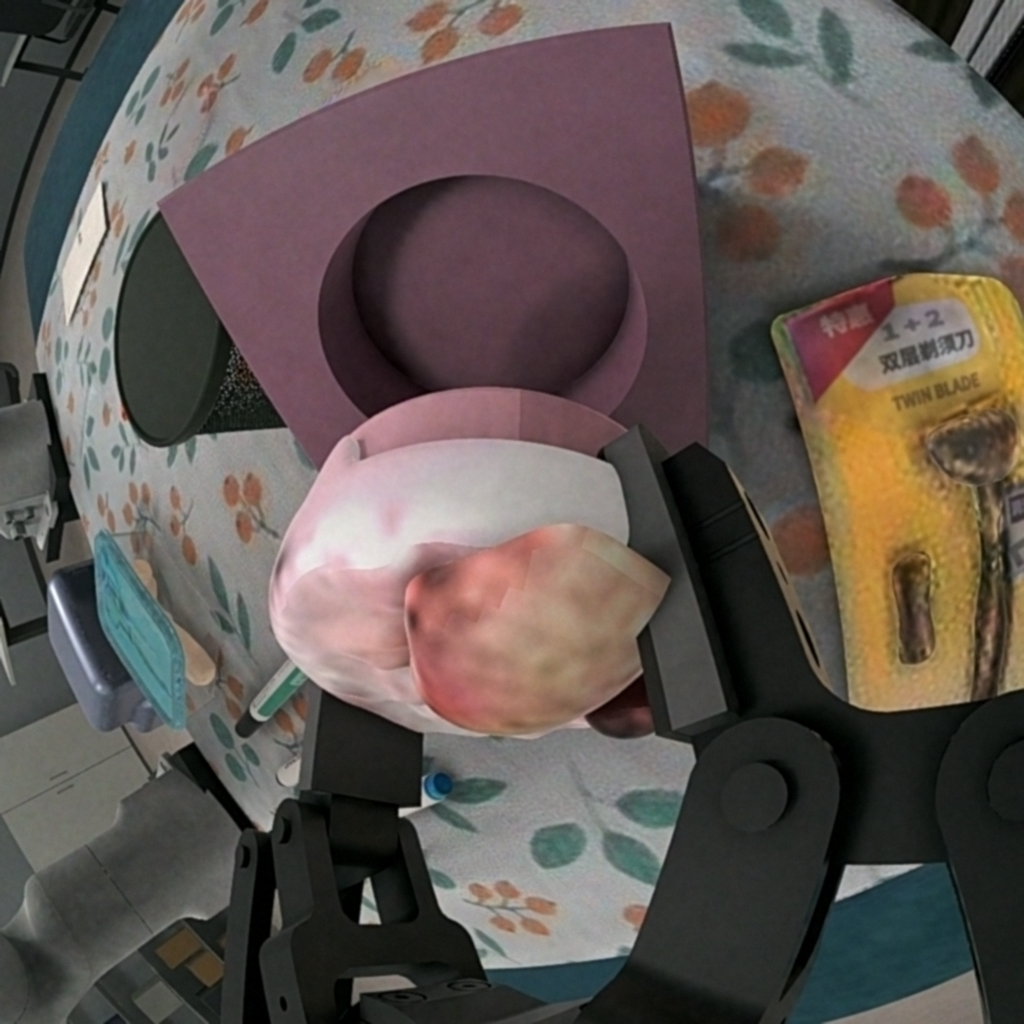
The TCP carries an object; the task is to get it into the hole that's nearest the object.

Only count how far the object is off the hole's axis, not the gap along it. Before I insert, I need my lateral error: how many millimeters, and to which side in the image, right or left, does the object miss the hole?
7.8 mm, right
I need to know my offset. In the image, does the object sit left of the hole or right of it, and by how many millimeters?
Right of it, 7.8 mm
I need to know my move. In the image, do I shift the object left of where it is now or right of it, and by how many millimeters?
Left of it, 7.8 mm
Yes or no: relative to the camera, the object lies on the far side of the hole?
Yes
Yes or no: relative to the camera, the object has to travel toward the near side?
Yes
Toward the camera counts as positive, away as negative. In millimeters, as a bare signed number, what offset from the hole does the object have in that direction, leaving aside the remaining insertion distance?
-16.4
